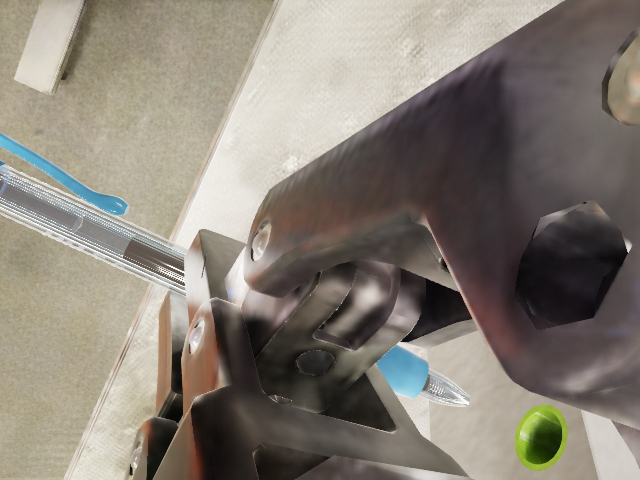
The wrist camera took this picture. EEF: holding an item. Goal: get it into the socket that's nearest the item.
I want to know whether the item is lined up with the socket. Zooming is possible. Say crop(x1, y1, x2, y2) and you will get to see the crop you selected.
crop(290, 150, 620, 480)
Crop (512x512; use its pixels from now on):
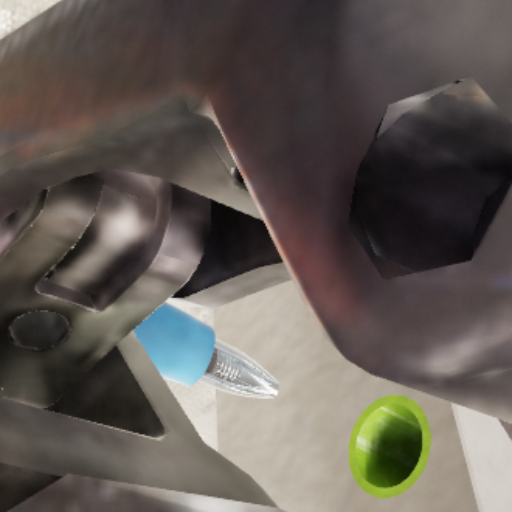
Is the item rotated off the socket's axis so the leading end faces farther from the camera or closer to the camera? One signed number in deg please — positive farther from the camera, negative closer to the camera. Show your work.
If it were straight, the item would be seen about 53° from end-on
It's seen about 61° from end-on
Its rear end leans 61 - 53 = 8° farther from the camera, so its leading end points closer to the camera
Final answer: -8
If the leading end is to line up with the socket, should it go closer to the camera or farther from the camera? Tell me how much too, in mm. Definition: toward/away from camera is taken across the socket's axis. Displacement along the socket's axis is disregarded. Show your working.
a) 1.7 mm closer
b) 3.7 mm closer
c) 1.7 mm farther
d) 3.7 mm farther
Leading end at [273, 389], socket at [387, 445]
Gap along the axis ≈ 22.2 mm
Pushed straight in, it lands at [379, 441]
Its miss has a component of 8.6 px farther from the camera
Scale that way ≈ 4.94 px/mm
Offset = 8.6 / 4.94 = 1.7 mm
Final answer: a
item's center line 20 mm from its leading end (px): [159, 337]
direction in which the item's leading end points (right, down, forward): [0.89, 0.43, 0.15]
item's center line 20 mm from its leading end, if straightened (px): [168, 338]
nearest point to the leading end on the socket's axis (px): [280, 392]
